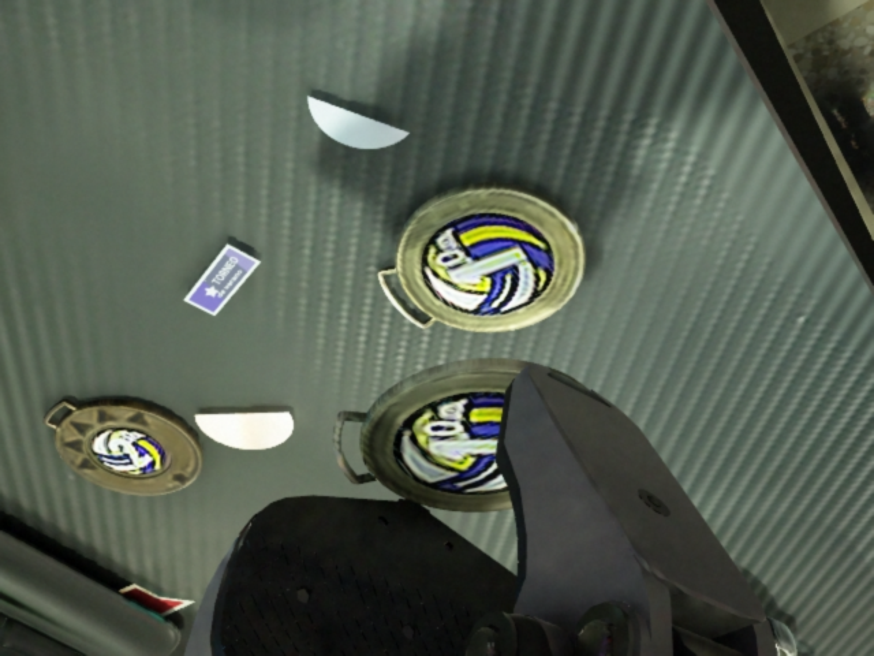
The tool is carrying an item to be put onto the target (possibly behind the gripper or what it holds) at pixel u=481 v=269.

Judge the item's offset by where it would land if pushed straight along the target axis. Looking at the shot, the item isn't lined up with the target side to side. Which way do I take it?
Right
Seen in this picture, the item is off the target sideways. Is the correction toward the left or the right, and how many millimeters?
Toward the right, 2 mm
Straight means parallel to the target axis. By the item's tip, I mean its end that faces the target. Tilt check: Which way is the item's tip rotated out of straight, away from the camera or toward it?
The tip is rotated 3.4° toward the camera.
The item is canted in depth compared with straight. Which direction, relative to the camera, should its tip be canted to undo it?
Away from the camera
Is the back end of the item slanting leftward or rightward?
It slants rightward.
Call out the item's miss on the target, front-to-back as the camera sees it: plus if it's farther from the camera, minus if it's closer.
-10 mm
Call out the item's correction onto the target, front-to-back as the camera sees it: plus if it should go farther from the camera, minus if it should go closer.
+10 mm
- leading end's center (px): [469, 437]
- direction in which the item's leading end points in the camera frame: [-0.03, -0.73, 0.68]
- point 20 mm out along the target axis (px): [481, 336]
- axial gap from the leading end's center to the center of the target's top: 53 mm
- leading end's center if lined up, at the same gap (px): [481, 476]
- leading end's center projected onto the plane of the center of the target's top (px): [471, 231]
